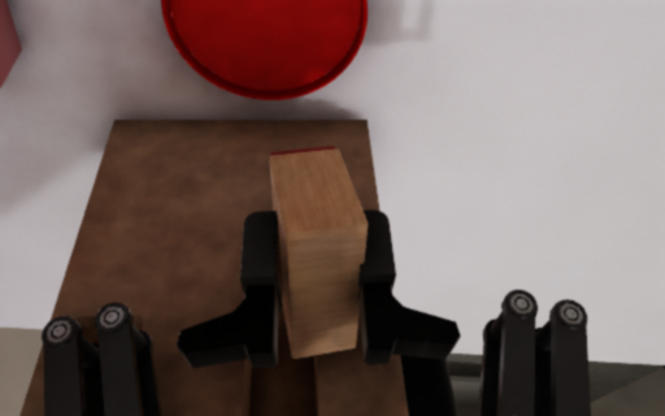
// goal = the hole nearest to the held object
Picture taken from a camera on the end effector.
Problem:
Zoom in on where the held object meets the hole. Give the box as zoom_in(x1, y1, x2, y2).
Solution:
zoom_in(120, 56, 480, 416)
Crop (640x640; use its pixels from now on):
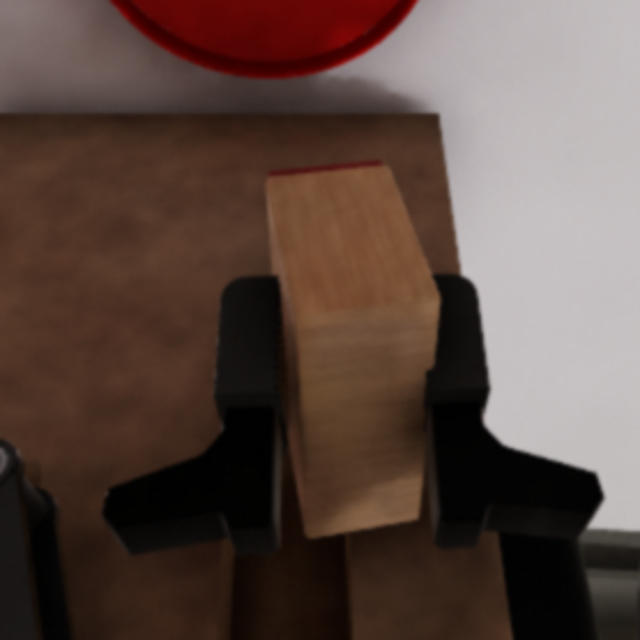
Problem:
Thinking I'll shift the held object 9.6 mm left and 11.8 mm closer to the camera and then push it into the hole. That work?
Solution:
Not yet. Tilt the held object's rear end 11° closer to the camera, pivoting on its leading end. Twist it 9° clockwise, as seen from its rear end. Then make that move, and push it straight in.
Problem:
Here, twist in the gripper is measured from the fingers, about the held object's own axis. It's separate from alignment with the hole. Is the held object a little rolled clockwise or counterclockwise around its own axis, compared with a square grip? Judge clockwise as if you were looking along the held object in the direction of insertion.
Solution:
counterclockwise
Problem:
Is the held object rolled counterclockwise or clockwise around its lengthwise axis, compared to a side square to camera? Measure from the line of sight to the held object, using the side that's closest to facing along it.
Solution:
counterclockwise
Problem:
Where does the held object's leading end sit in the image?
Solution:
(345, 450)
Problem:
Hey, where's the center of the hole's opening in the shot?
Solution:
(285, 548)
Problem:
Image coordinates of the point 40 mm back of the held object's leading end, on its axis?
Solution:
(345, 255)
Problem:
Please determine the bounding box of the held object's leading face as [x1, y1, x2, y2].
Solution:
[279, 374, 420, 541]
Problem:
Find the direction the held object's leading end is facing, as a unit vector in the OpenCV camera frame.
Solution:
[-0.02, 0.75, 0.66]
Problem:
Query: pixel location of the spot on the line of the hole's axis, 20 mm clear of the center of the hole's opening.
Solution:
(281, 495)
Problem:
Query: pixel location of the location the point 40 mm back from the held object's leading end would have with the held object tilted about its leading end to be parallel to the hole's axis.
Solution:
(351, 300)
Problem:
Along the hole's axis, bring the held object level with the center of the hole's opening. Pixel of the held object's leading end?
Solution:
(344, 476)
